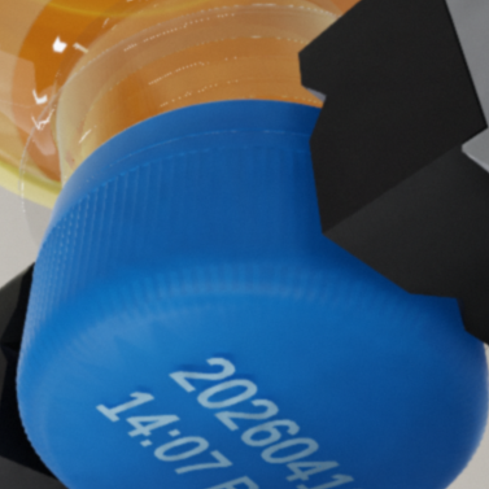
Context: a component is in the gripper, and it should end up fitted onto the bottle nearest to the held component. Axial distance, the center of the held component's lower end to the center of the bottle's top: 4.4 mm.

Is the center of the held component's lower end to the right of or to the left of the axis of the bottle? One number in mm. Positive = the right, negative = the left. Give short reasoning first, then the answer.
Leading end at (249, 256), bottle at (240, 212)
Gap along the axis ≈ 4.4 mm
Pushed straight on, it lands at (237, 210)
Its miss has a component of 2.8 px to the left
Scale that way ≈ 13.75 px/mm
Offset = 2.8 / 13.75 = 0.2 mm
=> -0.2
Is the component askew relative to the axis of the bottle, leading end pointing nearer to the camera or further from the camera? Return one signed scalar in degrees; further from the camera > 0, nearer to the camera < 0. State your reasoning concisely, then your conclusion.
If it were straight, the component would be seen about 52° from end-on
It's seen about 46° from end-on
Its back end leans 52 - 46 = 6° nearer to the camera, so its leading end points further from the camera
=> +6
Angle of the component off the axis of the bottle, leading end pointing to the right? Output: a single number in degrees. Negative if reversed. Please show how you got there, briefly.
Leading end at (249, 256)
10 mm back along its center line: (249, 376)
If it were straight, that would be at (283, 381)
The difference has a component of 31.5 px to the left
At about 16.32 px/mm, that's 31.5 / 16.32 = 1.9 mm
Its back end leans asin(1.9 / 10) = 11° that way, so its leading end points to the right
=> +11
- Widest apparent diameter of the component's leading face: 406 px
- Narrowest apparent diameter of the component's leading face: 285 px
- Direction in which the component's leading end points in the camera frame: [0.06, -0.62, 0.78]
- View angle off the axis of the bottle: 49°
